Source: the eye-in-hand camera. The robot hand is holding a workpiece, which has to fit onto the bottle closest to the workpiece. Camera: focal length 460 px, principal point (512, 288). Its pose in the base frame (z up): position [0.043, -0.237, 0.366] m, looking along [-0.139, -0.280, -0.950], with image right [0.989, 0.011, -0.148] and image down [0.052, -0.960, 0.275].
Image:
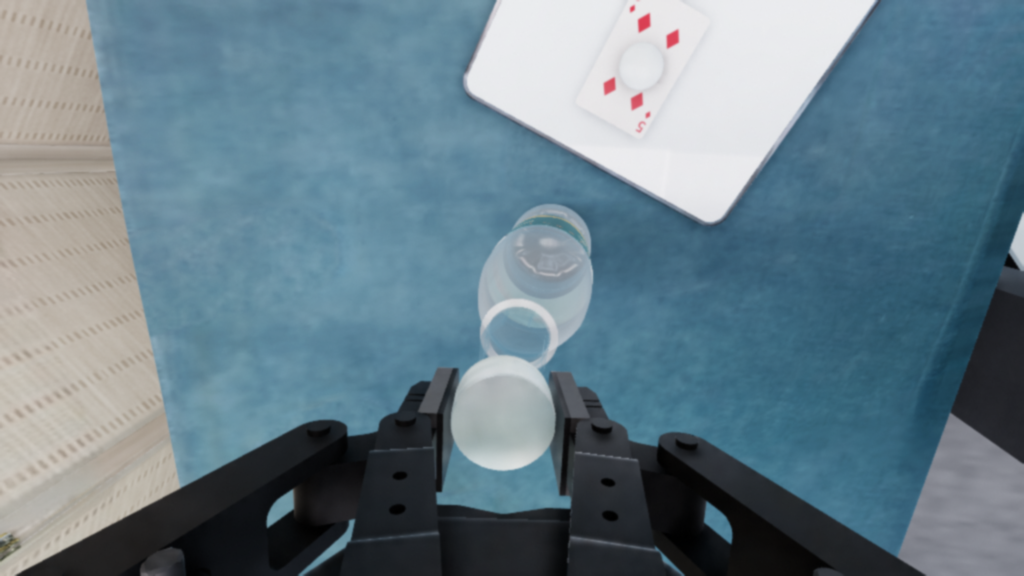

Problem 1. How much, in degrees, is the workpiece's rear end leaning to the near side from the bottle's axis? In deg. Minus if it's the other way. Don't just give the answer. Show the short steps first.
Leading end at (503, 398)
10 mm back along its center line: (503, 413)
If it were straight, that would be at (497, 415)
The difference has a component of 3.1 px to the near side
At about 2.84 px/mm, that's 3.1 / 2.84 = 1.1 mm
Its rear end leans asin(1.1 / 10) = 6° that way, so its leading end points to the far side
Final answer: 6

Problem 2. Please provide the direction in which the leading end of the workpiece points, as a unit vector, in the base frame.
[-0.17, -0.07, -0.98]

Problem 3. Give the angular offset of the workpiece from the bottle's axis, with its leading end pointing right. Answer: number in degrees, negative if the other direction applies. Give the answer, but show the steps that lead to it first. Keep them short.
Leading end at (503, 398)
10 mm back along its center line: (503, 413)
If it were straight, that would be at (497, 415)
The difference has a component of 4.6 px right
At about 3.27 px/mm, that's 4.6 / 3.27 = 1.4 mm
Its rear end leans asin(1.4 / 10) = 8° that way, so its leading end points left
Final answer: -8

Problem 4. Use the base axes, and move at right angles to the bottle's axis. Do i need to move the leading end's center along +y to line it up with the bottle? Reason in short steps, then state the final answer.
Move right ≈ -2.0 mm, along [0.96, -0.28, 0.00]
Move to the far side ≈ -7.6 mm, along [-0.28, -0.96, 0.00]
y: -2.0 × -0.28 + -7.6 × -0.96 = 7.9 mm
Final answer: yes

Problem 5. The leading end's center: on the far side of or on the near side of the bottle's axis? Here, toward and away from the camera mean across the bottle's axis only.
far side

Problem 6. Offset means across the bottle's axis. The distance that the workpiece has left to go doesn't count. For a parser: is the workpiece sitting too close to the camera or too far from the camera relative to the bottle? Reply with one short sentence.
It is too far from the camera.

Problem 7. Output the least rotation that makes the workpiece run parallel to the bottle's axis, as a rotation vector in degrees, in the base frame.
[4, -10, 0]
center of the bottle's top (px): (512, 354)
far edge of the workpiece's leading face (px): (489, 439)
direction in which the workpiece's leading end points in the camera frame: [-0.02, -0.22, 0.98]
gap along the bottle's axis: 17.8 mm
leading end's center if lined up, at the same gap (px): (504, 377)
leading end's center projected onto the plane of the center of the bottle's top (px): (511, 374)
